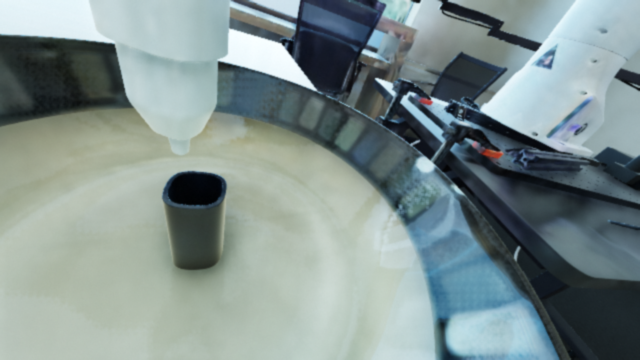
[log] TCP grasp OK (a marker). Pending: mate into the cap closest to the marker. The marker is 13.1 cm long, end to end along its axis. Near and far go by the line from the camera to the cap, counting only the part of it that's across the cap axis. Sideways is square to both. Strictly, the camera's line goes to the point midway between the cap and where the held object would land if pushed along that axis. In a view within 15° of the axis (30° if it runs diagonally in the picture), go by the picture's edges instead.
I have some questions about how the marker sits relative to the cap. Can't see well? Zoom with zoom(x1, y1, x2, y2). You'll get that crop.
zoom(50, 0, 410, 360)
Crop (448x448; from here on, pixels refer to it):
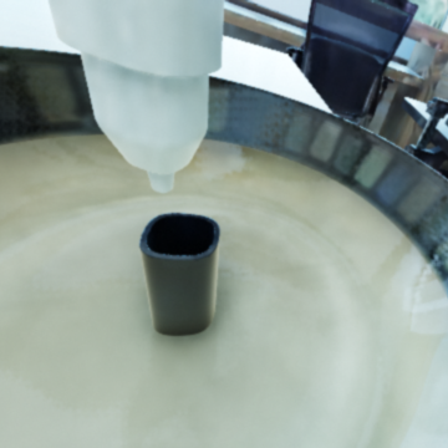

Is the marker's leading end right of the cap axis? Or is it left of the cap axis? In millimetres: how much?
3 mm left

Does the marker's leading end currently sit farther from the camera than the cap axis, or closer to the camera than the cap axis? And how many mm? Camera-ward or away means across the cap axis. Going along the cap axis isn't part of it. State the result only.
6 mm closer

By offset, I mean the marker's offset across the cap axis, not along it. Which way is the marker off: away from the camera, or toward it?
toward
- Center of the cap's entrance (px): x=182, y=234
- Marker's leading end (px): x=163, y=190
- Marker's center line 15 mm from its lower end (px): x=156, y=118
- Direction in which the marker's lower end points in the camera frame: [-0.29, 0.75, 0.60]
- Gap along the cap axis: 18 mm
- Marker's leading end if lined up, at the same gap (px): x=180, y=175
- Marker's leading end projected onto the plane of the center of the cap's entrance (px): x=167, y=252
